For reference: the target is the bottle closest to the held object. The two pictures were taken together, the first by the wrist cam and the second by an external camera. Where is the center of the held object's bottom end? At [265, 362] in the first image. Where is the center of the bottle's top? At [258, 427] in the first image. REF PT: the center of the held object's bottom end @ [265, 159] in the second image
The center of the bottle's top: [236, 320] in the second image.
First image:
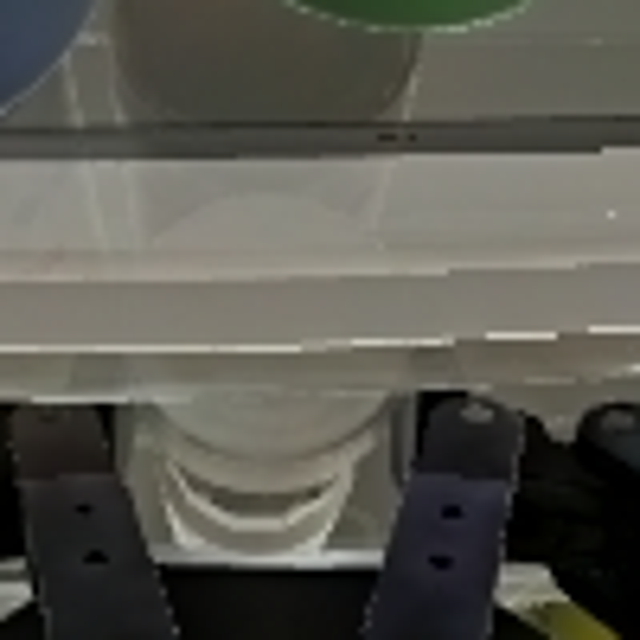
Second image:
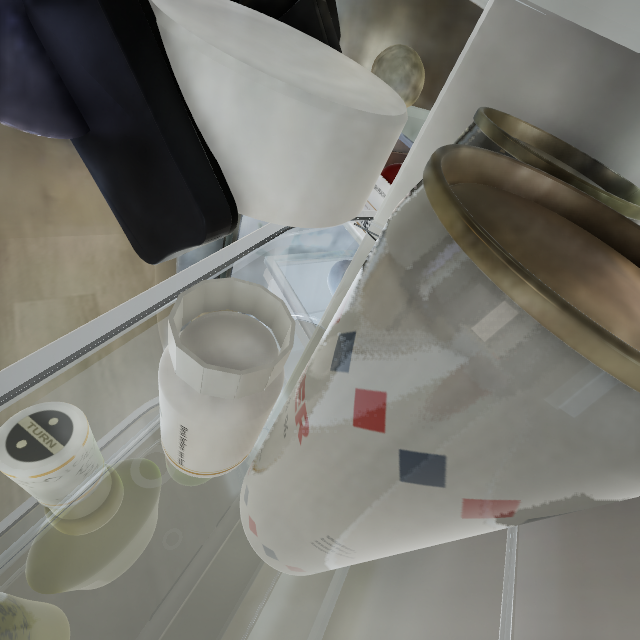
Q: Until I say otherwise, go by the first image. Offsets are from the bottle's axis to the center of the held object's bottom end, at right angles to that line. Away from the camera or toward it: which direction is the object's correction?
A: Away from the camera.
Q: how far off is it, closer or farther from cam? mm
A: closer, 2.6 mm
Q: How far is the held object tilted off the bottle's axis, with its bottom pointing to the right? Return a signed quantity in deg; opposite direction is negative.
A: 1.1
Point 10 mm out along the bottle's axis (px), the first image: [260, 413]
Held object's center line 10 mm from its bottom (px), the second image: [278, 106]
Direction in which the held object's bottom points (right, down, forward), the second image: [-0.35, 0.62, 0.70]
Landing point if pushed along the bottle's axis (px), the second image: [231, 314]
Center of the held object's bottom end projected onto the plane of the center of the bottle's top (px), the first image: [256, 439]
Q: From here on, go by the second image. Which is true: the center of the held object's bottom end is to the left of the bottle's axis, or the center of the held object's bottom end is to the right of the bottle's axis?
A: Left
